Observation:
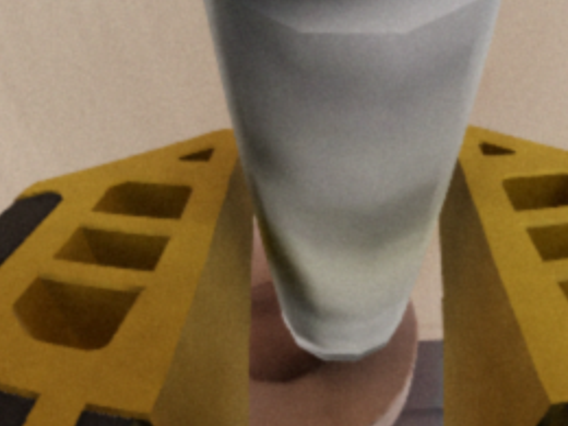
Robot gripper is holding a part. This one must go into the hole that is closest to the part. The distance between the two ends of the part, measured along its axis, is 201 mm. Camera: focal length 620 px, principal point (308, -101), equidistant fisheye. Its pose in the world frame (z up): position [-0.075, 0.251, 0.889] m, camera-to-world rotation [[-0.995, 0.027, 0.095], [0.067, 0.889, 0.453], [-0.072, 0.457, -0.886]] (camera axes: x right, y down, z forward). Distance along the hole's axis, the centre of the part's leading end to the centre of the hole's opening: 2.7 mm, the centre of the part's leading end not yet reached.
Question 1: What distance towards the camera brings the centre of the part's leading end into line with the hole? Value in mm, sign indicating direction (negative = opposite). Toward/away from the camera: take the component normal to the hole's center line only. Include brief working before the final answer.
Leading end at (342, 308), hole at (276, 330)
Gap along the axis ≈ 2.7 mm
Pushed straight in, it lands at (342, 312)
Its miss has a component of 7.6 px farther from the camera
Scale that way ≈ 3.71 px/mm
Offset = 7.6 / 3.71 = 2.0 mm
Answer: 2.0
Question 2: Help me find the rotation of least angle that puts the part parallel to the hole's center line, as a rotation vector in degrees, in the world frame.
[10, 0, 3]
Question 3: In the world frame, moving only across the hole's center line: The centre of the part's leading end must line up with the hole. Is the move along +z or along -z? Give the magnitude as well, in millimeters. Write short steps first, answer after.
Move right ≈ -15.7 mm, along [-0.98, 0.00, -0.21]
Move farther from the camera ≈ -2.1 mm, along [0.21, 0.00, -0.98]
z: -15.7 × -0.21 + -2.1 × -0.98 = 5.4 mm
Answer: +z, 5.4 mm
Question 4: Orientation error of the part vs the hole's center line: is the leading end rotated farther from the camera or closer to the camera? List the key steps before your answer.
Leading end at (342, 308)
50 mm back along its center line: (351, 228)
If it were straight, that would be at (334, 185)
The difference has a component of 42.4 px closer to the camera
At about 4.87 px/mm, that's 42.4 / 4.87 = 8.7 mm
Its rear end leans asin(8.7 / 50) = 10° that way, so its leading end points farther from the camera
Answer: farther
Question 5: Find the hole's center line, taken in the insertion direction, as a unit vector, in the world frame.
[0.00, 1.00, 0.00]
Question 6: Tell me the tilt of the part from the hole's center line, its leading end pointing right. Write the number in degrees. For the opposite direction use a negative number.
-1
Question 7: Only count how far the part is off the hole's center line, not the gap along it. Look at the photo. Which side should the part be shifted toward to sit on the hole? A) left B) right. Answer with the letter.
A
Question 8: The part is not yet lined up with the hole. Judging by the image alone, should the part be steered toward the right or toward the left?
Toward the left
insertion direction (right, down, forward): [0.07, 0.89, 0.45]
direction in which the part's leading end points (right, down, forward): [0.02, 0.80, 0.60]
